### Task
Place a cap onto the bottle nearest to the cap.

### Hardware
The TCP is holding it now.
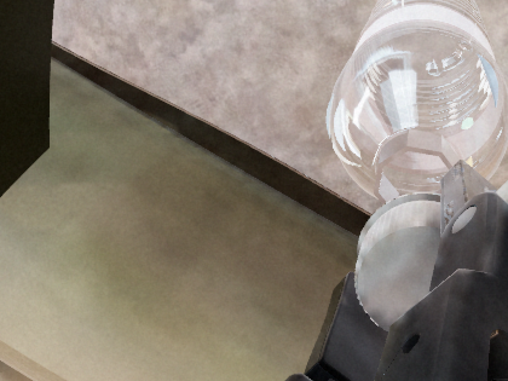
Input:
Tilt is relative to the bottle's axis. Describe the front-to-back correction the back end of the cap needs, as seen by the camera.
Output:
Leaning away from the camera

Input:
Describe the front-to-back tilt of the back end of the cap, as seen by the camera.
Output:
Leaning toward the camera

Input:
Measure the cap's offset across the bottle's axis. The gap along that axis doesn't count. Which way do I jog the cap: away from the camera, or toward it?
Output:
toward

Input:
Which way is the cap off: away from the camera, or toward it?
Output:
away

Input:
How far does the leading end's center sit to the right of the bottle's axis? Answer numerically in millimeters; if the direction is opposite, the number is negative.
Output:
3

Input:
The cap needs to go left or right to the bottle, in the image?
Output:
Left

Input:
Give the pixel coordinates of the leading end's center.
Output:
(423, 255)

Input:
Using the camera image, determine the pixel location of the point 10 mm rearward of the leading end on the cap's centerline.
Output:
(423, 274)

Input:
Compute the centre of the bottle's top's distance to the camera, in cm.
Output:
15.6 cm

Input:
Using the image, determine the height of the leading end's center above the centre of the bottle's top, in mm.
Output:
31

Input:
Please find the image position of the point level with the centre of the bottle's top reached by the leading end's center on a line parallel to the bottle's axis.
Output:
(426, 189)

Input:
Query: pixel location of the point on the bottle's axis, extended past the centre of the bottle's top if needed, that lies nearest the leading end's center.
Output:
(413, 251)

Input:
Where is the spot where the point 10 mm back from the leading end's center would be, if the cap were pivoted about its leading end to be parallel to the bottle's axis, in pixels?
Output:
(422, 282)

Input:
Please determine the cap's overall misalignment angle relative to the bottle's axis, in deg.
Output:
12
